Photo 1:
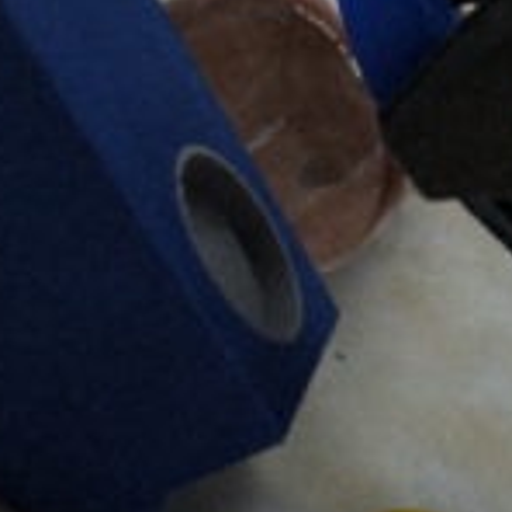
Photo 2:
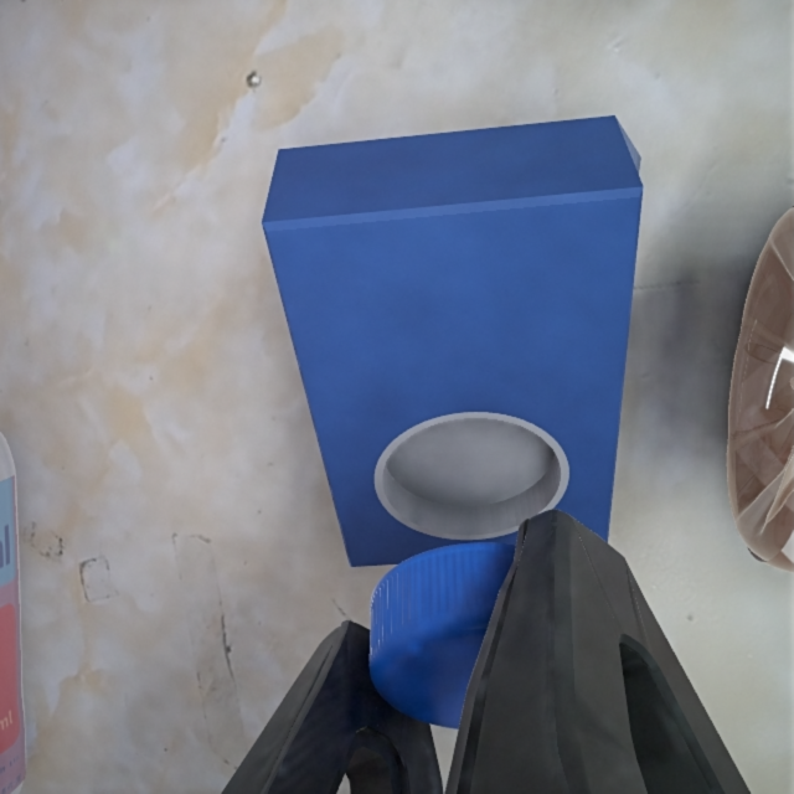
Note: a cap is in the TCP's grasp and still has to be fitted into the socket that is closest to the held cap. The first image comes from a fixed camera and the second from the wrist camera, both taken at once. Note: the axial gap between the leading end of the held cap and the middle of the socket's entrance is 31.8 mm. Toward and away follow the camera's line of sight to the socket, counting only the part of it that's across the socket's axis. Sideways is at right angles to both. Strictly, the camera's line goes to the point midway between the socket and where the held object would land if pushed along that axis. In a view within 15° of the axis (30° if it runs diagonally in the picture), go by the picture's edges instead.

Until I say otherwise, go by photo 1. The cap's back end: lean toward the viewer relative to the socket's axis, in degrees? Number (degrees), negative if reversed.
1
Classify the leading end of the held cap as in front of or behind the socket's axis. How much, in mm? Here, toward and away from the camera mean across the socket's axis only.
In front, 1.0 mm
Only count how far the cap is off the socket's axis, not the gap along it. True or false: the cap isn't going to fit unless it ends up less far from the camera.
False
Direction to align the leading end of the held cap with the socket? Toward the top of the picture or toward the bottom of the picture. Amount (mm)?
Down, 11.1 mm
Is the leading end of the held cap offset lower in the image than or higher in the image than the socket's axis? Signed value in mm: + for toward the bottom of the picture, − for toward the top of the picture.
-11.1
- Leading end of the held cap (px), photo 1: (388, 81)
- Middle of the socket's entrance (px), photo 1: (244, 245)
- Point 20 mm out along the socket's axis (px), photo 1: (355, 189)
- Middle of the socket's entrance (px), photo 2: (471, 481)
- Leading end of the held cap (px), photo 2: (481, 607)
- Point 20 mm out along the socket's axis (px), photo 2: (478, 580)
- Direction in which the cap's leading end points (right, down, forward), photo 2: [0.03, -0.70, 0.71]
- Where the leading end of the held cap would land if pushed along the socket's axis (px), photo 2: (468, 435)
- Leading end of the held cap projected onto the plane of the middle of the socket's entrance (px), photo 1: (205, 179)
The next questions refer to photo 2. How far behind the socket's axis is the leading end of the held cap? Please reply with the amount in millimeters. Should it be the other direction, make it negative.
-11.2
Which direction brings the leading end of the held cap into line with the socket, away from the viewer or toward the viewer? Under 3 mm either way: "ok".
Away
